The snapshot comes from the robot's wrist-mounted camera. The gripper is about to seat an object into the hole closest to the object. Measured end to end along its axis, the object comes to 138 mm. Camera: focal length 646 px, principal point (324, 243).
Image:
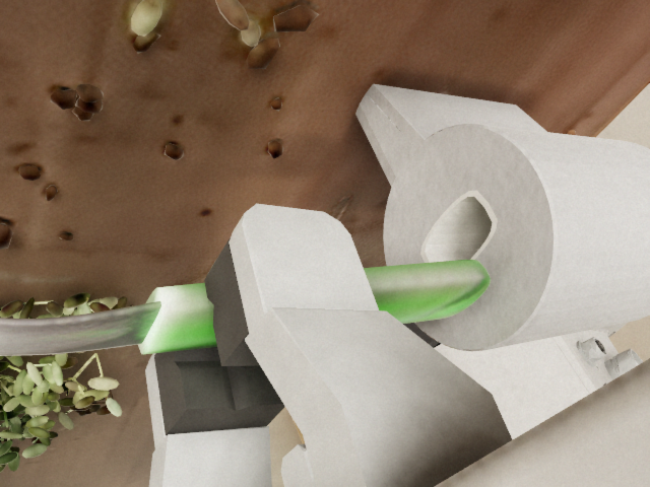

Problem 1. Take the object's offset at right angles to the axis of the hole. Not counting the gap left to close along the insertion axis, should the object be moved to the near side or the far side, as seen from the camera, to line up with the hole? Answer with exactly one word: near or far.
far

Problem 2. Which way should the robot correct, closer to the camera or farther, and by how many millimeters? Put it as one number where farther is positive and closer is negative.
+7.0 mm

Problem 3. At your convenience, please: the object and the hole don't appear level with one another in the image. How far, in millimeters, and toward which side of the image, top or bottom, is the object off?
Toward the bottom, 11.0 mm

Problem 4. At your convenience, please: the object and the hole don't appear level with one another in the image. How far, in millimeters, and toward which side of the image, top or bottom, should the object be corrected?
Toward the top, 11.0 mm
